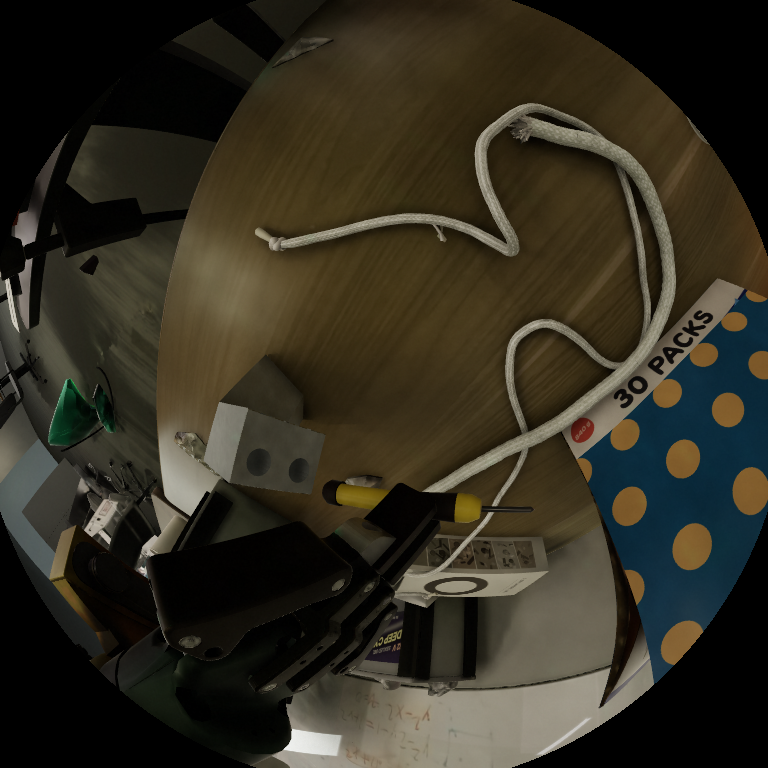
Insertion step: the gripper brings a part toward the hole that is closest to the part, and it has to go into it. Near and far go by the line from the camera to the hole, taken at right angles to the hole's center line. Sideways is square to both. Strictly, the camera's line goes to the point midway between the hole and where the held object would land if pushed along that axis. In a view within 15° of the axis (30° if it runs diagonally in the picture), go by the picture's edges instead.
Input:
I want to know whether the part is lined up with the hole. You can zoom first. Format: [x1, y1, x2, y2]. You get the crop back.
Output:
[250, 420, 410, 580]
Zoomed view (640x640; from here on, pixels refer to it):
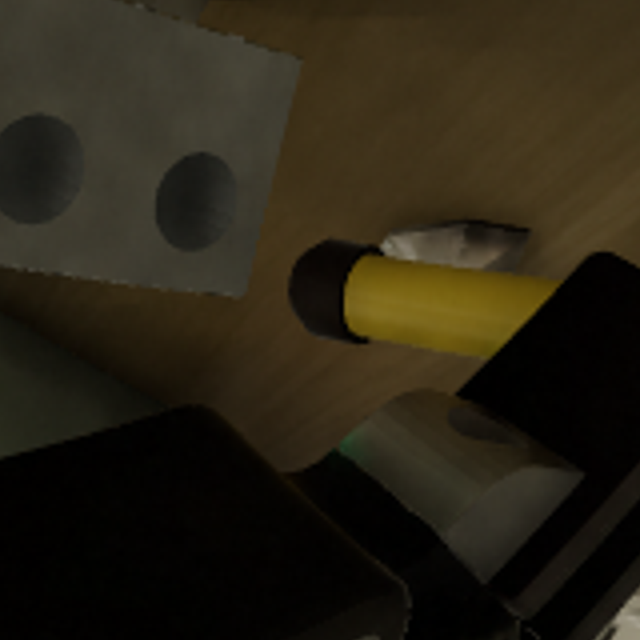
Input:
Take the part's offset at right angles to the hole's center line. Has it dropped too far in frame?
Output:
Yes
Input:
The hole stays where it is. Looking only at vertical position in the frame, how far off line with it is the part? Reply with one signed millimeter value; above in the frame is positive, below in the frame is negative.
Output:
-4.8 mm
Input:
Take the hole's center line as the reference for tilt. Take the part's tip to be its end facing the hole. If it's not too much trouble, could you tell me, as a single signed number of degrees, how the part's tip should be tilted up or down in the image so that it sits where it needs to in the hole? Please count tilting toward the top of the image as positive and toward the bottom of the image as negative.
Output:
+10°
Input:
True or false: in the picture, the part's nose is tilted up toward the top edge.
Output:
False
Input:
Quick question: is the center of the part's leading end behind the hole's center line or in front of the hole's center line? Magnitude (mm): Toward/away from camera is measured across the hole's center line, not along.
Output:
5.1 mm behind
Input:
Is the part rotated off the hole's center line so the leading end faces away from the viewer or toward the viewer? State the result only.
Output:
Toward
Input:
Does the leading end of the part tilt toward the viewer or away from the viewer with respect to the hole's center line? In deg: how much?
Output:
11° toward
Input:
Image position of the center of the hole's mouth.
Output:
(197, 202)
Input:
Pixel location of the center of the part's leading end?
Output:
(309, 284)
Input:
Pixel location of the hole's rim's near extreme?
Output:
(159, 185)
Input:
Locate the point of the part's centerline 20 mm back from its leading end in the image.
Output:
(439, 307)
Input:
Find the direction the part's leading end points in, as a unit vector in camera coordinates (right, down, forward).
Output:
[-0.92, 0.03, 0.39]
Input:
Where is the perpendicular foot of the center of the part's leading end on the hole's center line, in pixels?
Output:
(296, 242)
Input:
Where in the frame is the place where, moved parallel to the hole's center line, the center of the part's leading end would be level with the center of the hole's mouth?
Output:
(209, 241)
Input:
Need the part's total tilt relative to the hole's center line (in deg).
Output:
15
